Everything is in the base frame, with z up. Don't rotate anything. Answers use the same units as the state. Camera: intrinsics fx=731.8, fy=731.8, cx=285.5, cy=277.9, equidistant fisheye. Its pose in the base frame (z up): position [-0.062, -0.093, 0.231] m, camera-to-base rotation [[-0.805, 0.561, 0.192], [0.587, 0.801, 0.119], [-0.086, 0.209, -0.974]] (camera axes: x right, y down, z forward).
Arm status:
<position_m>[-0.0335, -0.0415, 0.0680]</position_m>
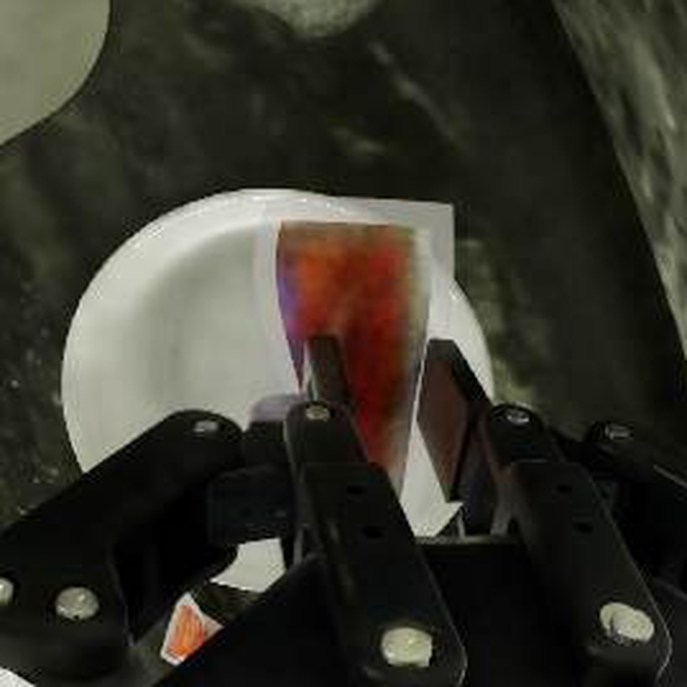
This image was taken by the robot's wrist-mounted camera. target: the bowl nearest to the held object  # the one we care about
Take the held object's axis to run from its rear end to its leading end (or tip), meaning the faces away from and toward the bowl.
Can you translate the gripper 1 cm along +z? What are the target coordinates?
[-0.0335, -0.0415, 0.0780]

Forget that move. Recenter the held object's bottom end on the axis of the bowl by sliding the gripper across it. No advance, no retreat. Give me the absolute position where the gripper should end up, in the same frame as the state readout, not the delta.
[-0.0124, -0.0421, 0.0680]
